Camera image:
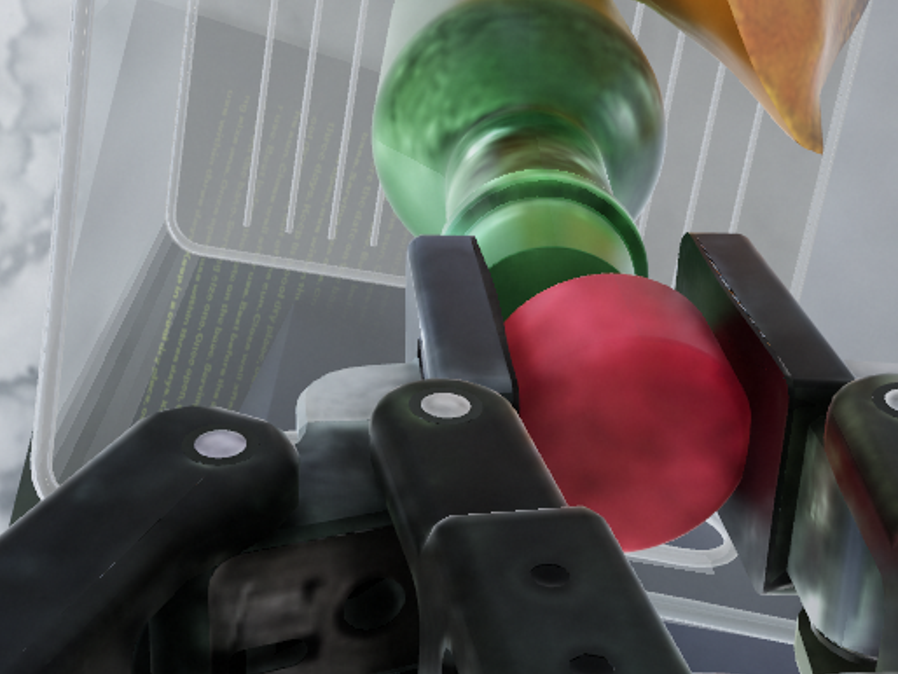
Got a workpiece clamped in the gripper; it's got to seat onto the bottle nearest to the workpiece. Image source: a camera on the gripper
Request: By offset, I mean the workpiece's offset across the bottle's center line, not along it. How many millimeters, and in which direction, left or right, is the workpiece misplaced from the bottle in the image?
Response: 4.0 mm, right
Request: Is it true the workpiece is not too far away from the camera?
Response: Yes
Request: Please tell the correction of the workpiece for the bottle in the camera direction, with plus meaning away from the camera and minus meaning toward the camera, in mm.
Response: +1.3 mm
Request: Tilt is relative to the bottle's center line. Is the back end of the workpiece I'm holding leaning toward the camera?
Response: No.
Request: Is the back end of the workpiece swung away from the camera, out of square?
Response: Yes
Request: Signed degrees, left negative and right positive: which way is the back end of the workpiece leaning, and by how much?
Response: +5°
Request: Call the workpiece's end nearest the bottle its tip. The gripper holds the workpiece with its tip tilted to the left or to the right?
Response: The tip is tilted to the left.
